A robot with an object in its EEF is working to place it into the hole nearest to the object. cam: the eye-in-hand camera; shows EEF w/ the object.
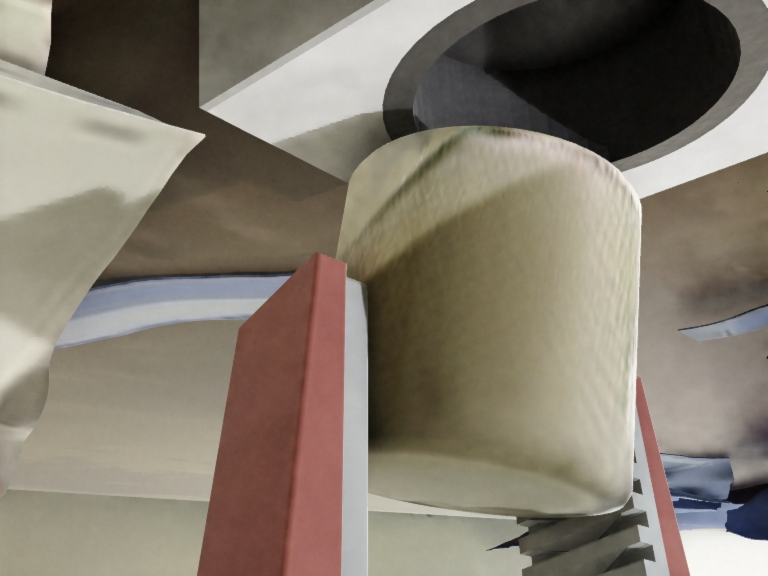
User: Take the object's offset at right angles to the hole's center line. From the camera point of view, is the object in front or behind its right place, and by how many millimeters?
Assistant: Behind, 10.4 mm
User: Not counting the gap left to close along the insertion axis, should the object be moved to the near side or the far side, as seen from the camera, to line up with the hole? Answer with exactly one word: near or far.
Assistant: near
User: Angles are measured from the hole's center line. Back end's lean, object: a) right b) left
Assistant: b
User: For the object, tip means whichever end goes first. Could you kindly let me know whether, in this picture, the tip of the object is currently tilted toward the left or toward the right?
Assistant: The tip is tilted toward the right.
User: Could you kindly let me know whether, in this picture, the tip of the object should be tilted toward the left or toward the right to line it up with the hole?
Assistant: The tip should be tilted toward the left.
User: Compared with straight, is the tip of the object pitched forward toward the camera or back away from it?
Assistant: The tip is pitched back away from the camera.
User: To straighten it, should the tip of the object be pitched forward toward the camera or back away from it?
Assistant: The tip should be pitched forward toward the camera.
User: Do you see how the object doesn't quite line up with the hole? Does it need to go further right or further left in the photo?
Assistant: It needs to go further right.
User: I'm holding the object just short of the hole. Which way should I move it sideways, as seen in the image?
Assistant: Right.
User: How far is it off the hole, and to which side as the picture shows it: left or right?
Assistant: 11.9 mm to the left
